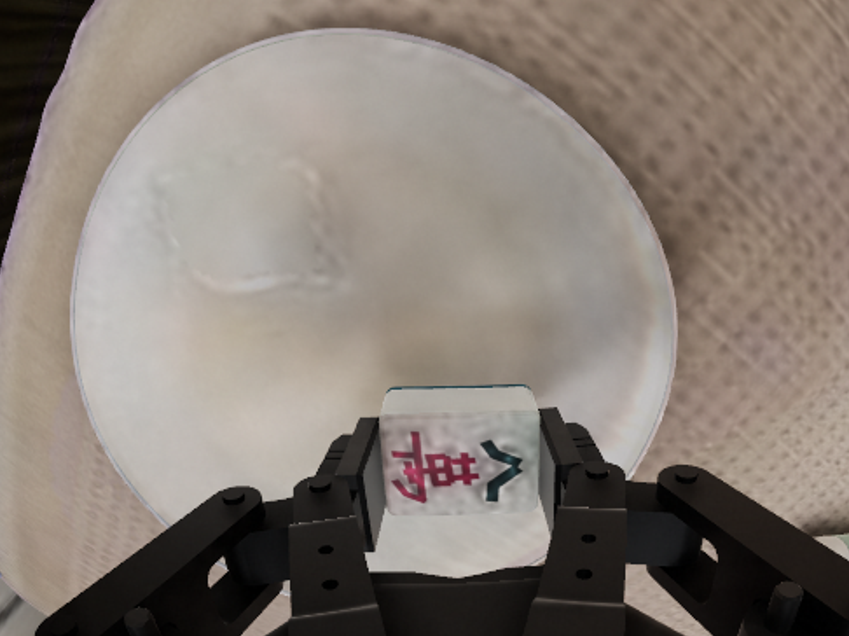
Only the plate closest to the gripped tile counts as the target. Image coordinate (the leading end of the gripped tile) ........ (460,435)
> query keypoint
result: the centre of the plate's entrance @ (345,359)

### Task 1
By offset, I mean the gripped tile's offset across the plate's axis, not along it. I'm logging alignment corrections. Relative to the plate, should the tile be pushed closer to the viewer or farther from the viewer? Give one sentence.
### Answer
It should be pushed closer to the viewer.

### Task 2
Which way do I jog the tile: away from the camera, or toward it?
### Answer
toward

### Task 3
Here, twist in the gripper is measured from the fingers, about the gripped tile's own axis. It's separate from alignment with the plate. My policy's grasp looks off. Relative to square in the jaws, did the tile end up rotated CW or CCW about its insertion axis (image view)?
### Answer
CW

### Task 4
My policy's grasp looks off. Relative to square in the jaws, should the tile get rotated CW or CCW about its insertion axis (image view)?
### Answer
CCW

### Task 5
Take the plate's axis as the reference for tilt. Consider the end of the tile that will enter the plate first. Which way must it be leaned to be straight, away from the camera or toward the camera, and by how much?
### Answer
Toward the camera, 7°

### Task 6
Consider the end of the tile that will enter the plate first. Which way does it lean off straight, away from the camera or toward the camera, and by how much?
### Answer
Away from the camera, 7°

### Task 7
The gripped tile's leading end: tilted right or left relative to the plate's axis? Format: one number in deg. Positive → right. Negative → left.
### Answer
1

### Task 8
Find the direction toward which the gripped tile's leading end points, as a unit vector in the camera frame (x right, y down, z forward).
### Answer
[-0.01, -0.26, 0.96]

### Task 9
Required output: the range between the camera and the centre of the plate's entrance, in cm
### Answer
17.0 cm

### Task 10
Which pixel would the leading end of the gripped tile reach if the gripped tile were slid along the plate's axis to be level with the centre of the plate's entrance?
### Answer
(459,405)

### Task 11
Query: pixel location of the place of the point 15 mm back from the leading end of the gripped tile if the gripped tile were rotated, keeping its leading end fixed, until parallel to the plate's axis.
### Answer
(461,466)
